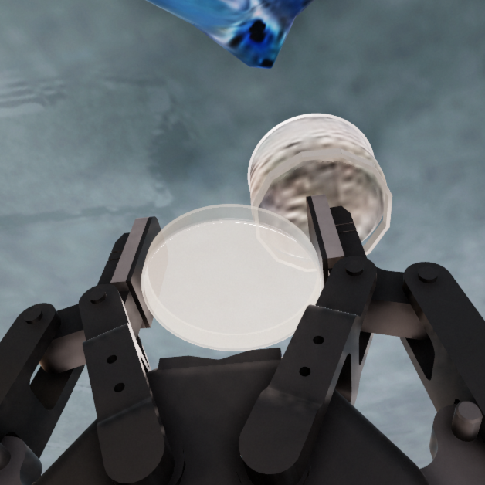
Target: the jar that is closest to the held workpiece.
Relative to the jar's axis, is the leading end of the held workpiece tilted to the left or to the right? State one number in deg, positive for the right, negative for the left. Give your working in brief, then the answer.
Leading end at (232, 277)
10 mm back along its center line: (231, 298)
If it were straight, that would be at (231, 297)
The difference has a component of 0.7 px to the left
At about 3.11 px/mm, that's 0.7 / 3.11 = 0.2 mm
Its back end leans asin(0.2 / 10) = 1° that way, so its leading end points to the right
Answer: 1

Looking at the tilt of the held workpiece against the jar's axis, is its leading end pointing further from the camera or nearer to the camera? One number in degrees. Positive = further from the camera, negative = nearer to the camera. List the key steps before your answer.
Leading end at (232, 277)
10 mm back along its center line: (231, 298)
If it were straight, that would be at (231, 297)
The difference has a component of 1.1 px further from the camera
At about 2.38 px/mm, that's 1.1 / 2.38 = 0.5 mm
Its back end leans asin(0.5 / 10) = 3° that way, so its leading end points nearer to the camera
Answer: -3

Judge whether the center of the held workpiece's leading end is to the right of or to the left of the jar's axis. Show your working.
Leading end at (232, 277), jar at (322, 217)
Gap along the axis ≈ 26.6 mm
Pushed straight on, it lands at (233, 233)
Its miss has a component of 90.2 px to the left
Scale that way ≈ 2.64 px/mm
Offset = 90.2 / 2.64 = 34.2 mm
Answer: Left

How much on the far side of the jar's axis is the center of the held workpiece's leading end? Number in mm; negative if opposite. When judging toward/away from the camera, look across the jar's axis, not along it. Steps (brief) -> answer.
Leading end at (232, 277), jar at (322, 217)
Gap along the axis ≈ 26.6 mm
Pushed straight on, it lands at (233, 233)
Its miss has a component of 5.2 px further from the camera
Scale that way ≈ 2.21 px/mm
Offset = 5.2 / 2.21 = 2.4 mm
Answer: 2.4
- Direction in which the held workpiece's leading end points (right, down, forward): [0.02, -0.61, 0.79]
